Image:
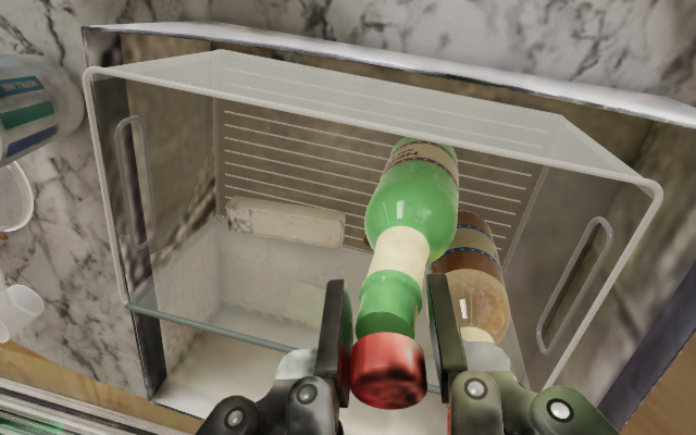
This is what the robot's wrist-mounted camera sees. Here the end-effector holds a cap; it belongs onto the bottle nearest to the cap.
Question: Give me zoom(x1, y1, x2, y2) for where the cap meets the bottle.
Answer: zoom(310, 280, 450, 420)
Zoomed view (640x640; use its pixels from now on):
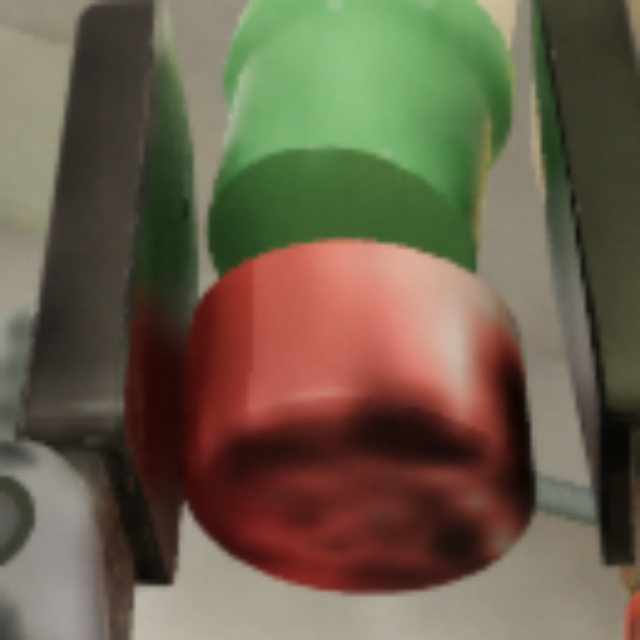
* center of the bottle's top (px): x=338, y=252
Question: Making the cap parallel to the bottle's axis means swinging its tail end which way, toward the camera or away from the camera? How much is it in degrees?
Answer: toward, 9°
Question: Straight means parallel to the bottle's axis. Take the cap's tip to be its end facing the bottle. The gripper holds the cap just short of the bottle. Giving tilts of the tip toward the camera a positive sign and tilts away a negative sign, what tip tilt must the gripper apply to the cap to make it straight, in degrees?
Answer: -9°
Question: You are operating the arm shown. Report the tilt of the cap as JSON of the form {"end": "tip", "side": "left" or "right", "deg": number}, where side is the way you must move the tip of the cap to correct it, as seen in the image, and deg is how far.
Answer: {"end": "tip", "side": "right", "deg": 7}
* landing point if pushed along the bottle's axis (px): x=366, y=260
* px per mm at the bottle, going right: 12.9
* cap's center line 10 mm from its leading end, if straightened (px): x=338, y=453
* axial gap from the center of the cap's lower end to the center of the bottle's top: 8.6 mm
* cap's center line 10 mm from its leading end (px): x=353, y=469
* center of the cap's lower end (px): x=354, y=343
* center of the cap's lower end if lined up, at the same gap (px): x=324, y=335
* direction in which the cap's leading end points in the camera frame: [0.09, -0.60, 0.80]
